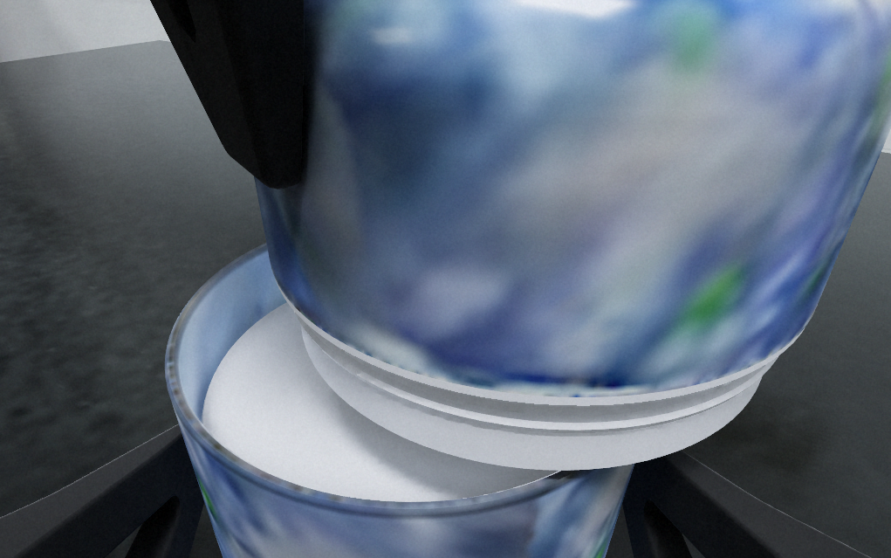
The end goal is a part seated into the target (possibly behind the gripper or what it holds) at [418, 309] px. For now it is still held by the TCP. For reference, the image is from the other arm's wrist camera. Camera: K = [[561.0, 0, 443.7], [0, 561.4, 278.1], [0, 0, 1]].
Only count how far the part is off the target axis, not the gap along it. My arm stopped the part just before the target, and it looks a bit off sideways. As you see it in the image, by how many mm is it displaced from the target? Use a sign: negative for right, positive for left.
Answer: -19.6 mm
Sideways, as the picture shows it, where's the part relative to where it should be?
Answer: Too far right
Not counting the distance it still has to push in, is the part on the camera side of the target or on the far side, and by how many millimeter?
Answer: On the far side, 2.7 mm.
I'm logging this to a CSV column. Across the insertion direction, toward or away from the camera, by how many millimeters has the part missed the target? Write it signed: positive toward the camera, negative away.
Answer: -2.7
